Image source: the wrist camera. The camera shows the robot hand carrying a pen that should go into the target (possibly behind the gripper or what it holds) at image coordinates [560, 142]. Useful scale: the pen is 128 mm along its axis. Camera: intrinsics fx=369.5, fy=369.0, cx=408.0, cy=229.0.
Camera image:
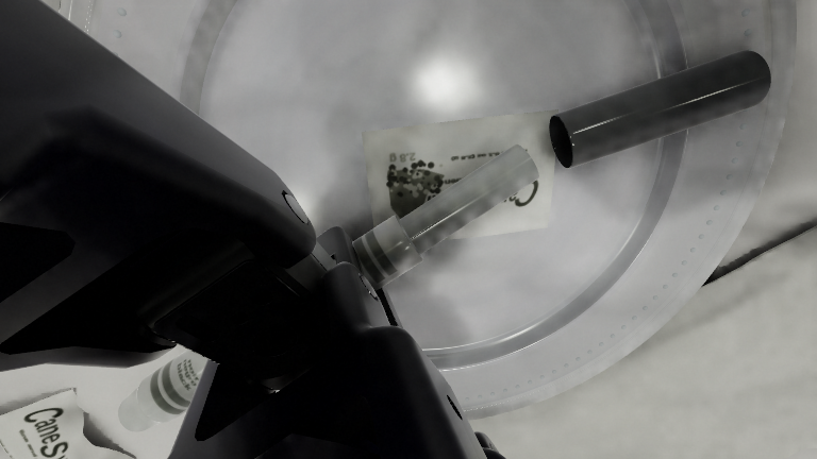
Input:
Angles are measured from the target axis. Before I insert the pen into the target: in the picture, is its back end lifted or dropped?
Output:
Dropped
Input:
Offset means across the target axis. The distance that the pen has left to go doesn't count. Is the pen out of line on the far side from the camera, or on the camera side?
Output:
On the camera side, 1.5 mm.
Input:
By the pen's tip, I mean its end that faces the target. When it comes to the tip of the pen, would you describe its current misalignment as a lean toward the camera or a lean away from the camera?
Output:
Away
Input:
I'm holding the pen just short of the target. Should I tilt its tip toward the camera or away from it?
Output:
Toward the camera.
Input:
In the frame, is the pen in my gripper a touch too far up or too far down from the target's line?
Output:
down
